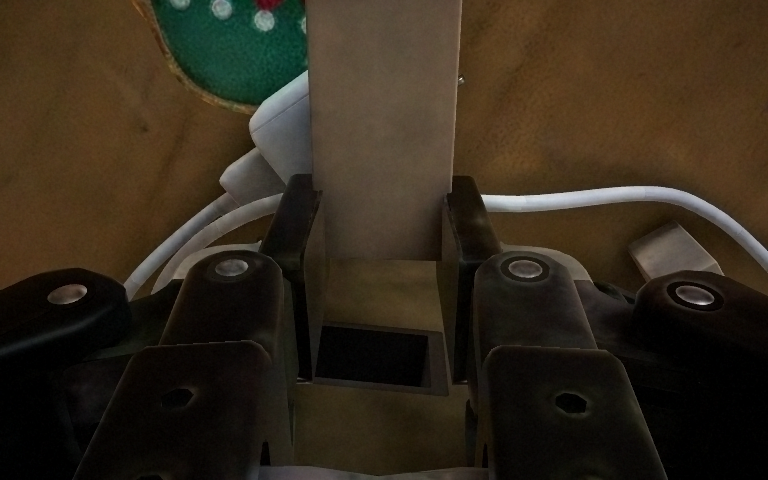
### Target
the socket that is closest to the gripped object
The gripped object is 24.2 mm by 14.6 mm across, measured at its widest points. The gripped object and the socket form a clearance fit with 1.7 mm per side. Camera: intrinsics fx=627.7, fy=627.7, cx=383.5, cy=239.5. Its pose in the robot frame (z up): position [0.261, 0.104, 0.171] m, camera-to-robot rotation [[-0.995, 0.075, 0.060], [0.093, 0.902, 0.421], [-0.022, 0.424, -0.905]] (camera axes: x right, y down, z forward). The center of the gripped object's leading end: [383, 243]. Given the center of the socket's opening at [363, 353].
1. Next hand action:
Swing the gripped object's tail end 5° right, pivoting on its leading end. Move the gripped object 2 mm left and 3 mm to the near side. Then push it straight in.
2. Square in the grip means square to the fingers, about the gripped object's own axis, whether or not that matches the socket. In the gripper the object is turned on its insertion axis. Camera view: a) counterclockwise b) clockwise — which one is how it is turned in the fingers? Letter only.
b
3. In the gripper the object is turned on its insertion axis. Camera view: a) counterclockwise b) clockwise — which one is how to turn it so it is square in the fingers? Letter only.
a
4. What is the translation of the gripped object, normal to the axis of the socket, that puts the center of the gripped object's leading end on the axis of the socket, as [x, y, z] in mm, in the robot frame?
[1.7, -0.3, 2.5]
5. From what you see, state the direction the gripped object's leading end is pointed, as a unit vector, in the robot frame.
[0.10, 0.99, 0.01]
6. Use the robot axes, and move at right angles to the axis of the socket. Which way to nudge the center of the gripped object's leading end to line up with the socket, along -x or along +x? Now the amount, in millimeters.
+x, 2 mm
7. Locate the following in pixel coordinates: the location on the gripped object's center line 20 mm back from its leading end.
[384, 142]
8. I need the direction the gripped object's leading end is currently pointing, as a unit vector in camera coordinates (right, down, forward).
[-0.01, 0.91, 0.42]
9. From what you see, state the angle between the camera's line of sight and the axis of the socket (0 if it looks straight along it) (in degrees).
54°
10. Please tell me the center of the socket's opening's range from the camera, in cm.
13.1 cm
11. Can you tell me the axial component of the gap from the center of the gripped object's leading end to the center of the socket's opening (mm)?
24 mm
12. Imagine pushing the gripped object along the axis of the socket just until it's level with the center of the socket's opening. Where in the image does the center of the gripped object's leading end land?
[372, 347]
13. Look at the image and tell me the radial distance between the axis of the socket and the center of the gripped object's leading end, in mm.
3 mm
